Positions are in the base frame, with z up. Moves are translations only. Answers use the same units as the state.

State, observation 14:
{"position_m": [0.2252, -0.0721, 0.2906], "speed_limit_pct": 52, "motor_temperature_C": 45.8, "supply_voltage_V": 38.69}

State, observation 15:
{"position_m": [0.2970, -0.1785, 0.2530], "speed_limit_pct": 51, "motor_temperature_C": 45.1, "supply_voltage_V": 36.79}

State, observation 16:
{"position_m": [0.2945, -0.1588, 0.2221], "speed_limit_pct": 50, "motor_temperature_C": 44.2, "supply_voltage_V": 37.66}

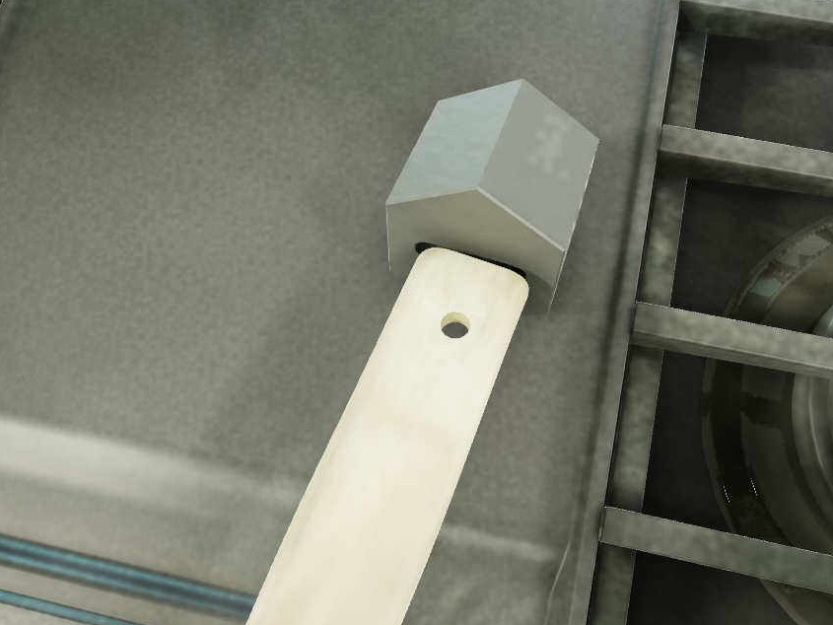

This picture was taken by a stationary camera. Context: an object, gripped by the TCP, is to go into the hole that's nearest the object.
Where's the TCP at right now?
[0.2945, -0.1588, 0.2221]
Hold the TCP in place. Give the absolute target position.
[0.2945, -0.1588, 0.2221]
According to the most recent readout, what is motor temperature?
44.2 C
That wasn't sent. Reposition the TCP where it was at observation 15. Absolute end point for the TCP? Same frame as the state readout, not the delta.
[0.2970, -0.1785, 0.2530]
